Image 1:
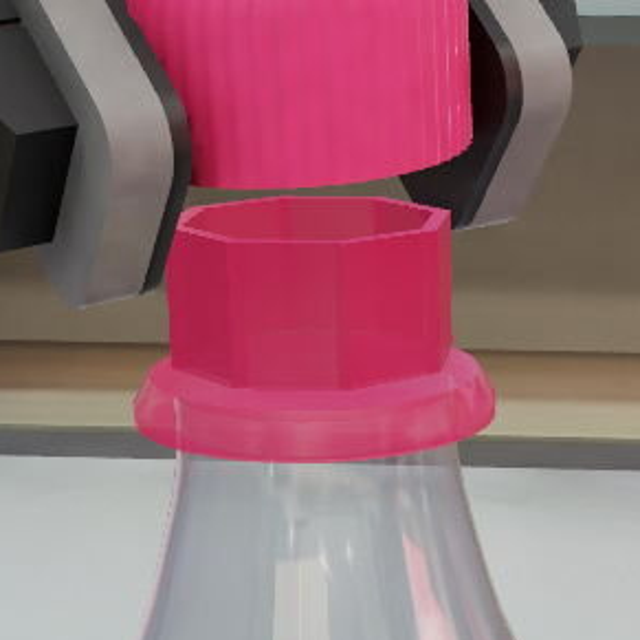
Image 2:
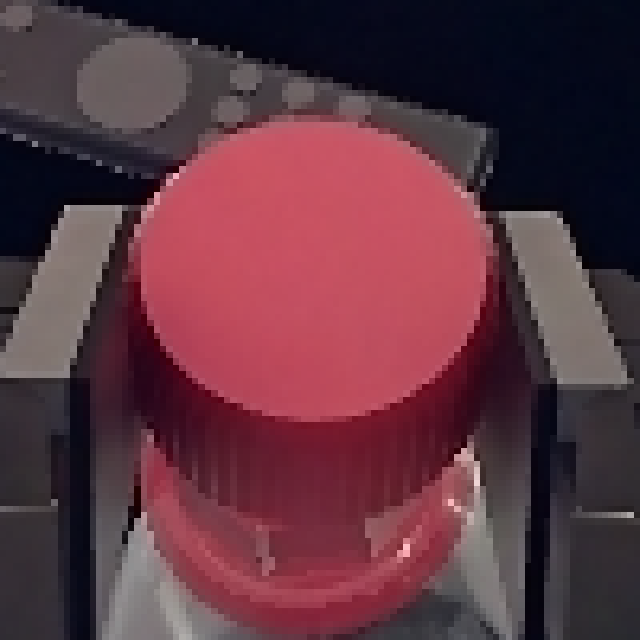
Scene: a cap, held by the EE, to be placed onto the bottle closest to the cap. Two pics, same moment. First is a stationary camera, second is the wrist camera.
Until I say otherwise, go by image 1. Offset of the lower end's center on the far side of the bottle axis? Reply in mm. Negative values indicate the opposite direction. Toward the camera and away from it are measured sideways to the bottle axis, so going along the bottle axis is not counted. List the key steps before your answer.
Image 1: lower end at [292, 144], bottle at [310, 218]
Image 2: lower end at [311, 357], bottle at [295, 396]
Let g be the gap along the axis, d the offset away from image 1's camera, and s the offset to the right in image 1
s ≈ -1.3 mm
In image 1 it looks 6.2 mm out along the axis: 0.99 g + 0.17 d = 6.2
In image 2 it looks 3.0 mm out along the axis: 0.39 g - 0.72 d + 0.57 s = 3.0
Solving: g = 6.5 mm, d = -1.7 mm
=> -1.7
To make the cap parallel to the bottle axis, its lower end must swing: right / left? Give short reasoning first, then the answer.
Lower end at [292, 144]
10 mm back along its center line: [284, 24]
If it were straight, that would be at [288, 22]
The difference has a component of 4.1 px left
At about 12.13 px/mm, that's 4.1 / 12.13 = 0.3 mm
Its top leans asin(0.3 / 10) = 2° that way, so its lower end points right
=> Left
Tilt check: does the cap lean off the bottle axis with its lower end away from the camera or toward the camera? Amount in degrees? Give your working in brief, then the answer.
Lower end at [292, 144]
10 mm back along its center line: [284, 24]
If it were straight, that would be at [288, 22]
The difference has a component of 0.9 px toward the camera
At about 1.0 px/mm, that's 0.9 / 1.0 = 0.9 mm
Its top leans asin(0.9 / 10) = 5° that way, so its lower end points away from the camera
=> Away, 5°
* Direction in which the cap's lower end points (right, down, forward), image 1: [0.02, 0.92, 0.40]
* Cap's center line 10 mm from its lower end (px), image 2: [312, 298]
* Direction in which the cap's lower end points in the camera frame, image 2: [-0.02, 0.61, 0.79]
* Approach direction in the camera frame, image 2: [0.05, 0.56, 0.83]
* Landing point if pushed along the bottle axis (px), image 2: [315, 388]
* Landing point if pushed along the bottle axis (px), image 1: [295, 221]
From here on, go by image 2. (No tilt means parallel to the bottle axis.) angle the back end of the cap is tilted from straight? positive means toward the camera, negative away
-3°
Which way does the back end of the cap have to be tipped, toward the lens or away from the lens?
Toward the lens
